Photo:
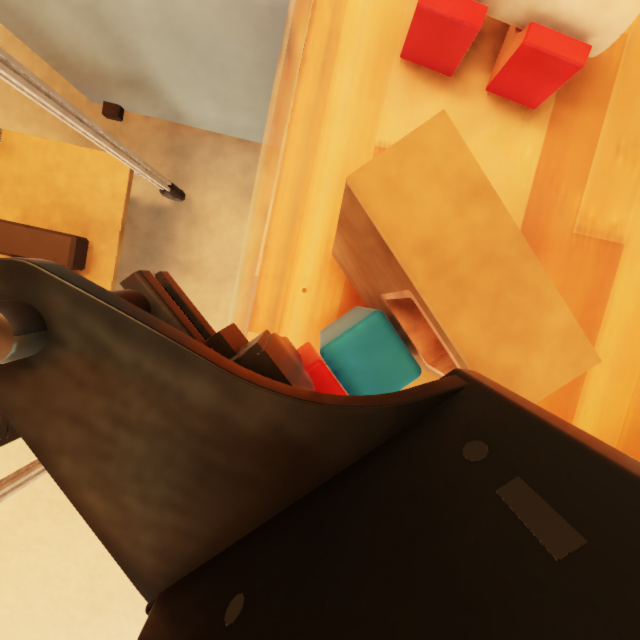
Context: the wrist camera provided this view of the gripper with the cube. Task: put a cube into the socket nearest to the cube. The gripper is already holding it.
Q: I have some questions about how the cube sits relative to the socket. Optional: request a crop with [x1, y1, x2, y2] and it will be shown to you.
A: [290, 260, 530, 500]
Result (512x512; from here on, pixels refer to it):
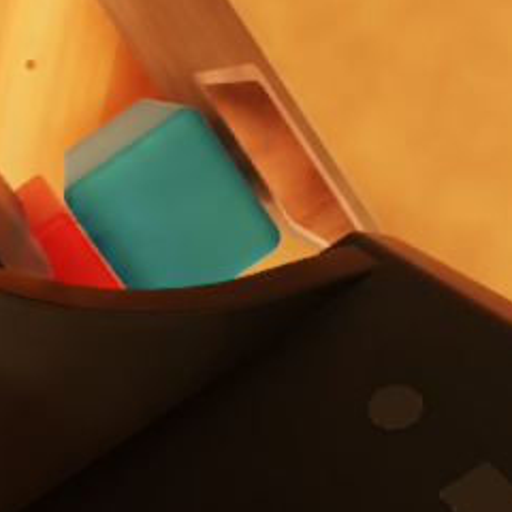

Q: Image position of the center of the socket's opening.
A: (278, 164)

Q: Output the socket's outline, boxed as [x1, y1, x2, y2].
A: [200, 80, 389, 278]

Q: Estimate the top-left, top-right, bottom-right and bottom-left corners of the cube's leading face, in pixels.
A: (38, 169), (130, 293), (191, 381), (65, 210)

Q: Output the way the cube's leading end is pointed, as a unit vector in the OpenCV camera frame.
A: [0.80, -0.59, 0.06]

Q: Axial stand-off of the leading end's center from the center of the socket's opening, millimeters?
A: 30 mm

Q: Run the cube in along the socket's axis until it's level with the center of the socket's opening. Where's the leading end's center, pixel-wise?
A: (268, 151)

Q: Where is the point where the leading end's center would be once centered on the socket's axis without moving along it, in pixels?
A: (112, 274)

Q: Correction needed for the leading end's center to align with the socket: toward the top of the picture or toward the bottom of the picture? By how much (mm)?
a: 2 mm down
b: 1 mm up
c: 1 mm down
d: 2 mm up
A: a

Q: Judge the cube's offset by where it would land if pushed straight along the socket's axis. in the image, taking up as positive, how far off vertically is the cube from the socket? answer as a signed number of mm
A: +2 mm

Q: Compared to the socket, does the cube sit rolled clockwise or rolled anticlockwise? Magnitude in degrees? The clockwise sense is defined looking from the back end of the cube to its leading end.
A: 7° clockwise

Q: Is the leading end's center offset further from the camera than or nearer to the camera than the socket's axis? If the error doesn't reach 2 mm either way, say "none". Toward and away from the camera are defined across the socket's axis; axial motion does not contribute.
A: none

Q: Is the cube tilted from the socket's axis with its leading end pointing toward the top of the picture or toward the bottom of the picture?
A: up

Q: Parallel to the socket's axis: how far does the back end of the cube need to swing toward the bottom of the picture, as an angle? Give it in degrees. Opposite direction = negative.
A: -4

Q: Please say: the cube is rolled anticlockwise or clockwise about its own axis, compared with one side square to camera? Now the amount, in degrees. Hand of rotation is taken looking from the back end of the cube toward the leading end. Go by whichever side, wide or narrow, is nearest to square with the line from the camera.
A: 22° clockwise

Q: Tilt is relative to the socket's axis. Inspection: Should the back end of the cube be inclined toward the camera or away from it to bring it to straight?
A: The back end should be inclined 5° away from the camera.

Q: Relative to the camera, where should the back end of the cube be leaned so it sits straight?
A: Away from the camera

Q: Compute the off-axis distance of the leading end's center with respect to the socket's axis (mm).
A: 2
